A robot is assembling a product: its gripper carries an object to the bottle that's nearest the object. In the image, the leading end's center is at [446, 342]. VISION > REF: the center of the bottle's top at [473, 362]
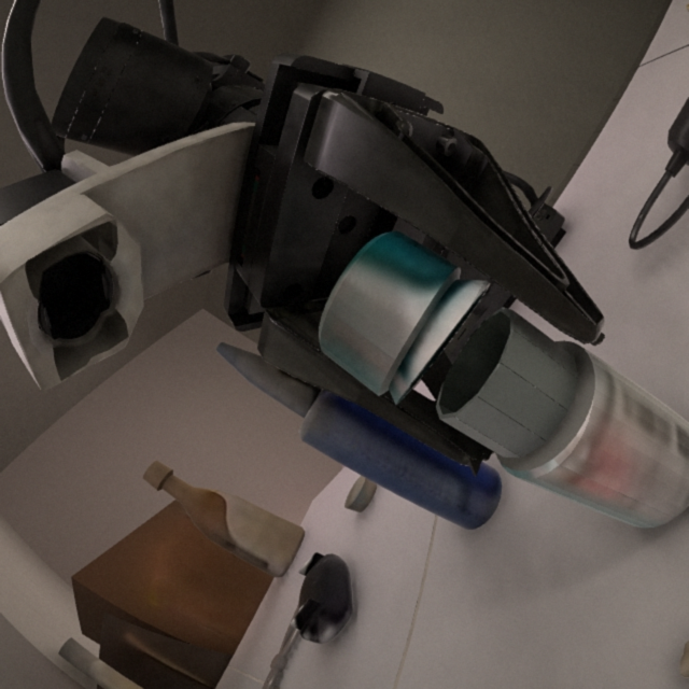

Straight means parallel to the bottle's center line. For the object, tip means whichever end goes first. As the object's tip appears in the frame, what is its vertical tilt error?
Tip tilted down

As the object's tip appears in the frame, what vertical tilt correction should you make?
Tip tilted up

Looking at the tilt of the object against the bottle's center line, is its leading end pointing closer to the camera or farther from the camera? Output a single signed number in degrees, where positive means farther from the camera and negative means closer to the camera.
-15

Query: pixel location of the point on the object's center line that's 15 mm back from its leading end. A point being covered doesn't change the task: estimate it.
[397, 304]

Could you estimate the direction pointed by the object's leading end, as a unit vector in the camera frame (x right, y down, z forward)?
[0.75, 0.62, -0.25]

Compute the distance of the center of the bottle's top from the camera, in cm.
8.5 cm

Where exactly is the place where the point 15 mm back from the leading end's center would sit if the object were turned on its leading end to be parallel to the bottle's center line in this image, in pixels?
[392, 308]

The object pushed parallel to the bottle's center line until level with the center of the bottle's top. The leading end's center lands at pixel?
[473, 360]
